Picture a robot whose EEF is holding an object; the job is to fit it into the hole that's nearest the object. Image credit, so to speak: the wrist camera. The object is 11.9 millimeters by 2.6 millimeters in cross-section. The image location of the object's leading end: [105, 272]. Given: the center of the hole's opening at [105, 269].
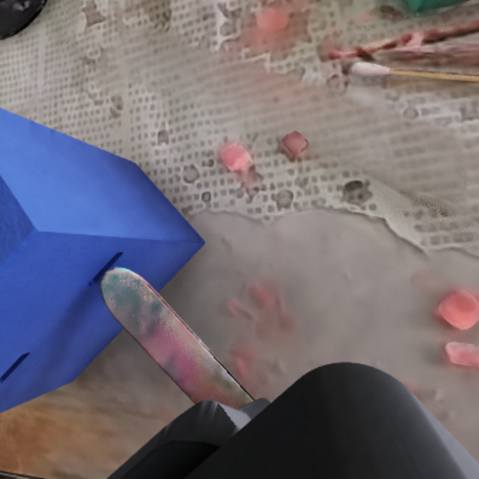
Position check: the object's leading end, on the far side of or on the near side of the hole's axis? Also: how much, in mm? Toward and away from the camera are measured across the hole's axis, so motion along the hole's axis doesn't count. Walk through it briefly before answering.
Leading end at [105, 272], hole at [105, 269]
Gap along the axis ≈ 1.6 mm
Pushed straight in, it lands at [101, 267]
Its miss has a component of 3.5 px to the near side
Scale that way ≈ 1.36 px/mm
Offset = 3.5 / 1.36 = 2.6 mm
Final answer: Near side, 2.6 mm

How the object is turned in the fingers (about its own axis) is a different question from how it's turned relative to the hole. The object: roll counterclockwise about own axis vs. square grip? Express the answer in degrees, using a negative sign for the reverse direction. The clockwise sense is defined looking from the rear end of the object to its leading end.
-11

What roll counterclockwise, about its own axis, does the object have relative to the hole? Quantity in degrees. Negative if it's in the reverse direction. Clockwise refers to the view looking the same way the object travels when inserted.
-12

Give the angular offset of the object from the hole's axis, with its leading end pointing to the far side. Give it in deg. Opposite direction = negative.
-21

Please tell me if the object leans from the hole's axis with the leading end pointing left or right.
Left
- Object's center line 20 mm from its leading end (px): [159, 330]
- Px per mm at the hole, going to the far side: 1.3
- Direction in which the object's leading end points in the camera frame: [-0.69, -0.72, 0.06]
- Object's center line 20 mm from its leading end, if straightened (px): [151, 337]
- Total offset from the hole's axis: 2.6 mm
